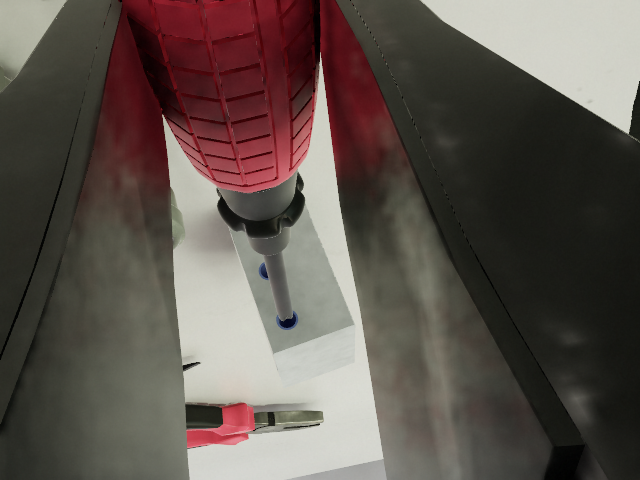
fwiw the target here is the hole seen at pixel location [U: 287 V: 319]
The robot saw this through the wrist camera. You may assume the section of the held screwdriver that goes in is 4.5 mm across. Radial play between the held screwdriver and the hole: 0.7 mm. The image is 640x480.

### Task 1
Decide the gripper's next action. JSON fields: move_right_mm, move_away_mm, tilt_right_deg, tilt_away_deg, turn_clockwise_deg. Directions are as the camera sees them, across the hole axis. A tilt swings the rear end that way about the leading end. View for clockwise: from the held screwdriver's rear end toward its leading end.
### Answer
{"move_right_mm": 0.2, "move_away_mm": 9.6, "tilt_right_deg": 0, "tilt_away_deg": 6, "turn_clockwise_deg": 0}
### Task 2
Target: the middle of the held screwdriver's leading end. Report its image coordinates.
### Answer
(285, 317)
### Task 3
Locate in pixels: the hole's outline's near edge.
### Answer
(289, 327)
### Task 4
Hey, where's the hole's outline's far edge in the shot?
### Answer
(285, 311)
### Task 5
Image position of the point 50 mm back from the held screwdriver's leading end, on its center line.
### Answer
(274, 261)
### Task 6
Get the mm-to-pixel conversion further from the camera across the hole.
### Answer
2.8
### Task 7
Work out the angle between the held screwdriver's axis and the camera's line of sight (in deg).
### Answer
15°
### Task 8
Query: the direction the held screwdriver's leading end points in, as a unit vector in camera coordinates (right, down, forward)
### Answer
[0.01, 0.35, 0.94]
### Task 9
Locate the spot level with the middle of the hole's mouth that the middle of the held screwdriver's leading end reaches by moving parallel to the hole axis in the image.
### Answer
(292, 346)
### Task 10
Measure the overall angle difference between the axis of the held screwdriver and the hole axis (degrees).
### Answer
6°
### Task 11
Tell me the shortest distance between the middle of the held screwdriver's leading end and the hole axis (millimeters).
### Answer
9.6 mm
